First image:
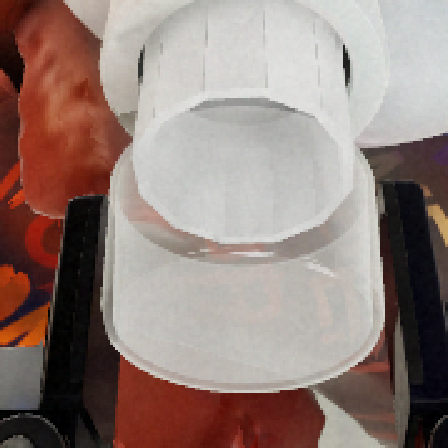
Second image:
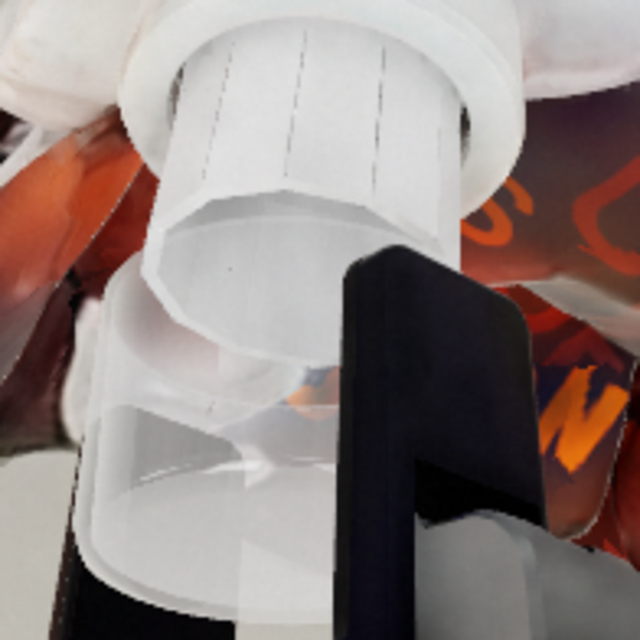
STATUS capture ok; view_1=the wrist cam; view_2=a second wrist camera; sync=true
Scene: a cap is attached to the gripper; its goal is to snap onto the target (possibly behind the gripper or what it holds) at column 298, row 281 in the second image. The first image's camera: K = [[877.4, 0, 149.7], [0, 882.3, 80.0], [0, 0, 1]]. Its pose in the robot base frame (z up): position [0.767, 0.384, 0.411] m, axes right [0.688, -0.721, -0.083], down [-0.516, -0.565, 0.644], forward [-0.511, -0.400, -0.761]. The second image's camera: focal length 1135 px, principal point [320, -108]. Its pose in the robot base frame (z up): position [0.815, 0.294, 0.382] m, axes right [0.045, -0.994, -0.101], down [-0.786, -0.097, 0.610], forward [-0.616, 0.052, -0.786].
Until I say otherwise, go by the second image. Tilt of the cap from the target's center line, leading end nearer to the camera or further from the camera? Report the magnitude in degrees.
3.0° nearer
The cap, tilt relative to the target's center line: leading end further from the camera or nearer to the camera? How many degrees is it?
3.0° nearer
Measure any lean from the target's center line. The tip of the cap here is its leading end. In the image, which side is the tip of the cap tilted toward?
Left
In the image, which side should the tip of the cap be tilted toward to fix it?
Right
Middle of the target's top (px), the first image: [243, 172]
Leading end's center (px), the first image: [240, 195]
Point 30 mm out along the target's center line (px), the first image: [242, 314]
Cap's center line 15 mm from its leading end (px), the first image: [241, 269]
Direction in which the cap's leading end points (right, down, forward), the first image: [0.06, -0.72, 0.69]
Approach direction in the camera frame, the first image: [0.08, -0.64, 0.76]
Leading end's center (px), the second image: [292, 321]
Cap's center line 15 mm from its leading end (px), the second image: [287, 448]
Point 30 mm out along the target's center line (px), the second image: [265, 535]
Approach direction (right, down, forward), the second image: [0.10, -0.61, 0.79]
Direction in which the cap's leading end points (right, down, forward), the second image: [0.02, -0.66, 0.75]
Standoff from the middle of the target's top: 5.2 mm
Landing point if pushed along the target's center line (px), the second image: [297, 284]
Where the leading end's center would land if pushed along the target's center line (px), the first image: [240, 173]
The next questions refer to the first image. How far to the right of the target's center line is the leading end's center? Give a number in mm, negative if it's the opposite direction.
-0.4
